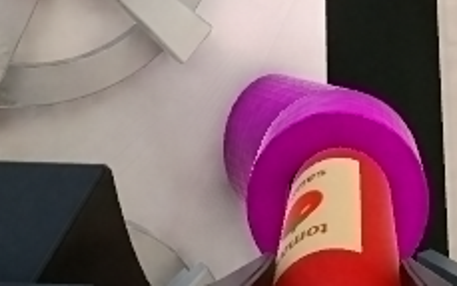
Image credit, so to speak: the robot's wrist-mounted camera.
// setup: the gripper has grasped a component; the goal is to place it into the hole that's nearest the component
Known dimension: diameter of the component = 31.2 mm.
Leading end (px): [340, 195]
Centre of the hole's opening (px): [337, 203]
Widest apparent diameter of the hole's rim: 107 px
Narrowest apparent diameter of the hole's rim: 105 px
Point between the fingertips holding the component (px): [333, 272]
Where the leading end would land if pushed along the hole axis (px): [341, 167]
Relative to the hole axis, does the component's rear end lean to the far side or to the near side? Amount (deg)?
0°
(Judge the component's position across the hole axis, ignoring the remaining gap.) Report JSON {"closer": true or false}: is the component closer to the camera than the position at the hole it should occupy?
{"closer": true}
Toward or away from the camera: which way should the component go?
Away from the camera
